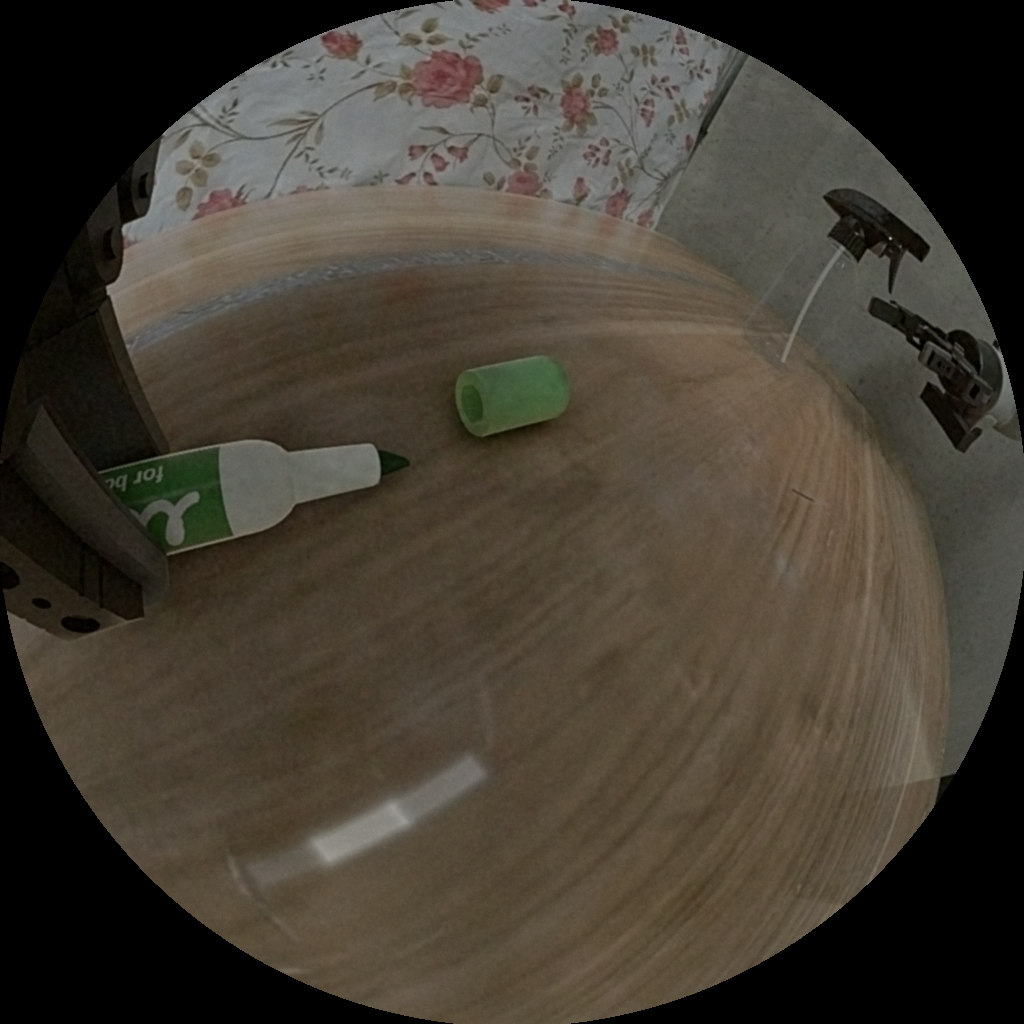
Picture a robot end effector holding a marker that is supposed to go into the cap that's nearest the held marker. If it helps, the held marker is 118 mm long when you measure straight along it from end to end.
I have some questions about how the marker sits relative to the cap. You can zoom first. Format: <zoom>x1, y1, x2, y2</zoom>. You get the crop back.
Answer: <zoom>230, 320, 560, 650</zoom>
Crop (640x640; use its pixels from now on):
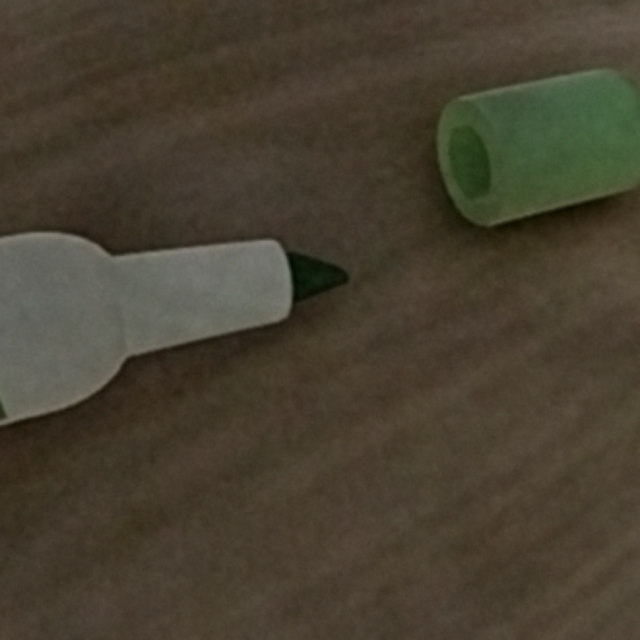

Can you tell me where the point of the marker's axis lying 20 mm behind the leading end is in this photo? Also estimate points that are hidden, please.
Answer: [150, 305]

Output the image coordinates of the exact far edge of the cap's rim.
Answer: [451, 169]

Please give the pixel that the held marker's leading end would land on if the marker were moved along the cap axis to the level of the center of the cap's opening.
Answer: [502, 221]

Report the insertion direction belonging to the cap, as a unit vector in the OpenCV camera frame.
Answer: [0.80, -0.36, 0.48]

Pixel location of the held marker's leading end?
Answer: [344, 273]

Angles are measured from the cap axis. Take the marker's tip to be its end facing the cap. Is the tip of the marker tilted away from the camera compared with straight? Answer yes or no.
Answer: yes

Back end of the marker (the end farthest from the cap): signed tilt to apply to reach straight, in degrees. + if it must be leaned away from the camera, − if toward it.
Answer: 5°

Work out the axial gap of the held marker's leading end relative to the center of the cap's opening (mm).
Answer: 19.5

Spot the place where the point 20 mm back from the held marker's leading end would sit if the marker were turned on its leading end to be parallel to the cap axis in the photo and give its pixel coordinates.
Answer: [158, 342]

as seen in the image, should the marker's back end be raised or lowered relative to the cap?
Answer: it should be lowered.

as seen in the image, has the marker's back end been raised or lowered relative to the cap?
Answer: it's been raised.

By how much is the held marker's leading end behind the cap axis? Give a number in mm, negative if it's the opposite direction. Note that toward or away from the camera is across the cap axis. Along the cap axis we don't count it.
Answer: -3.9

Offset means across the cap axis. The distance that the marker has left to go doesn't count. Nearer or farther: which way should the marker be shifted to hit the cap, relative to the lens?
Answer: Farther
